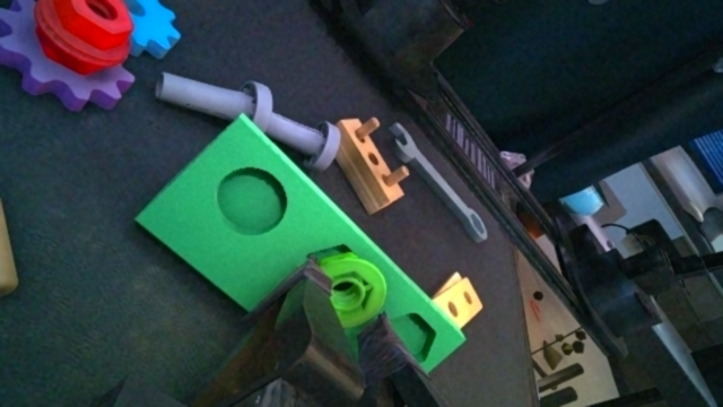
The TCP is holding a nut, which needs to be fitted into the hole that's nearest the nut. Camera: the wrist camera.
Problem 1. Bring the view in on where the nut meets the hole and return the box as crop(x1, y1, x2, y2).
crop(230, 200, 380, 350)
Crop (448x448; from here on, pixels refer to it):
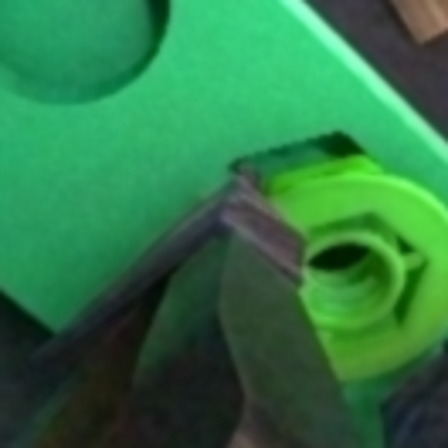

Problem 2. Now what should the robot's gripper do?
Swing the nut's tail end 7.1° closer to the camera, pivoting on its leading end. Shift the nut 0.33 cm left. Then guide it straight in.
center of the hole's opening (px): (308, 231)
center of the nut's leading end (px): (333, 233)
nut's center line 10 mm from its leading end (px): (342, 273)
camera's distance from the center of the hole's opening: 20.0 cm
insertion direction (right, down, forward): [-0.15, -0.29, 0.95]
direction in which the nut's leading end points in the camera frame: [-0.17, -0.40, 0.90]
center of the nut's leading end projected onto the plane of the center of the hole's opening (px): (331, 227)
